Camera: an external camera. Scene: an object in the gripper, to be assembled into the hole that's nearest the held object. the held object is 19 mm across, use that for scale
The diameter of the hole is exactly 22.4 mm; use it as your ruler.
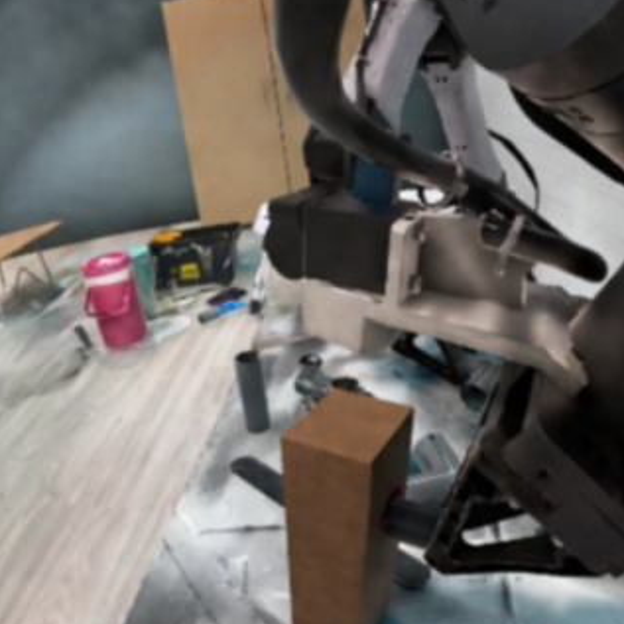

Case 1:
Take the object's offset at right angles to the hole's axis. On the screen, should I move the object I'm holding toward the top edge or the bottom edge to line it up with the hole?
top
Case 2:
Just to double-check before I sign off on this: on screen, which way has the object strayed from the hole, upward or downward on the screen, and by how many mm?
Downward, 3.3 mm
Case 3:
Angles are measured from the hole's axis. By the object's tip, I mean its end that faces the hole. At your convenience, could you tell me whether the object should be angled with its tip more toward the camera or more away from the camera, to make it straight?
Toward
